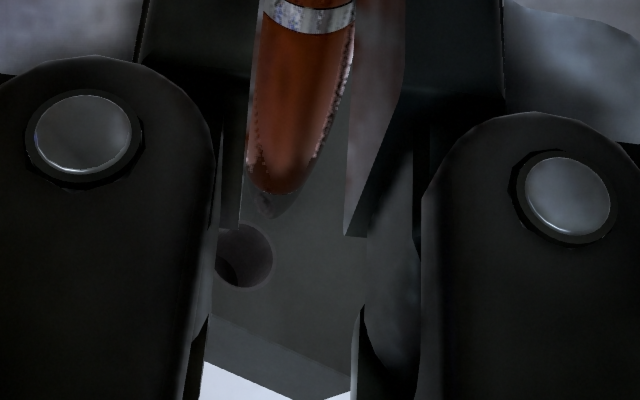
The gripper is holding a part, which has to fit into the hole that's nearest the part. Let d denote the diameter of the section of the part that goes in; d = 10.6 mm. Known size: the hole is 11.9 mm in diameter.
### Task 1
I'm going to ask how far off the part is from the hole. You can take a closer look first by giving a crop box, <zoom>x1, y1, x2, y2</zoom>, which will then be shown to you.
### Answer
<zoom>150, 20, 480, 350</zoom>
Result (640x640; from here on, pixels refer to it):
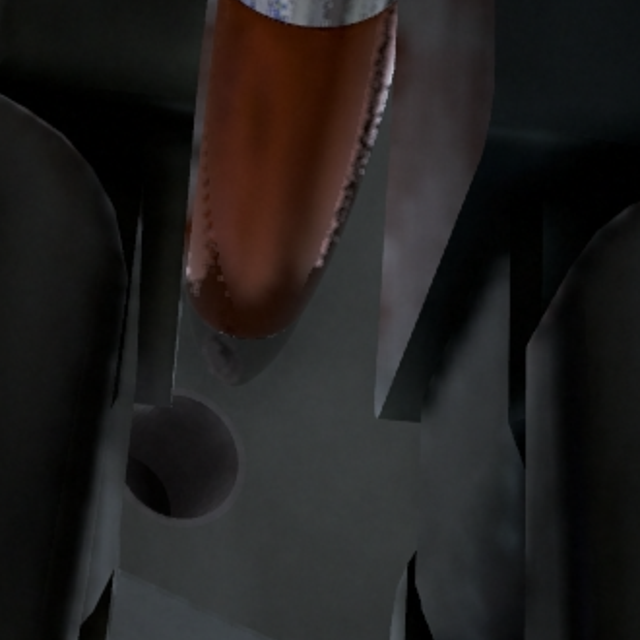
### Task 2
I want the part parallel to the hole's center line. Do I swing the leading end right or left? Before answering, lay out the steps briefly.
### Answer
Leading end at (231, 368)
30 mm back along its center line: (269, 176)
If it were straight, that would be at (401, 218)
The difference has a component of 124.7 px left
At about 13.04 px/mm, that's 124.7 / 13.04 = 9.6 mm
Its tail end leans asin(9.6 / 30) = 19° that way, so its leading end points right
=> Left
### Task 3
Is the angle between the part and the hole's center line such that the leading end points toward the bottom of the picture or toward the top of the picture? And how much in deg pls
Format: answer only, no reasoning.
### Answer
3° down
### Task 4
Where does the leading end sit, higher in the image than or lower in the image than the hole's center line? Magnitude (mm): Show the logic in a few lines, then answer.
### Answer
Leading end at (231, 368), hole at (178, 455)
Gap along the axis ≈ 8.6 mm
Pushed straight in, it lands at (194, 402)
Its miss has a component of 56.1 px toward the top of the picture
Scale that way ≈ 10.18 px/mm
Offset = 56.1 / 10.18 = 5.5 mm
=> 5.5 mm higher
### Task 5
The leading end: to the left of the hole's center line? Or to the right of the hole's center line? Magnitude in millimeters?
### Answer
1.3 mm right
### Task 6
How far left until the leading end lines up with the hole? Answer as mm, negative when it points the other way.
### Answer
1.3
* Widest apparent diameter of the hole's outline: 130 px
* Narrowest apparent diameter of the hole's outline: 115 px
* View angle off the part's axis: 27°
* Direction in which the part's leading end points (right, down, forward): [-0.15, 0.46, 0.88]
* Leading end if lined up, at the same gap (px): (215, 424)
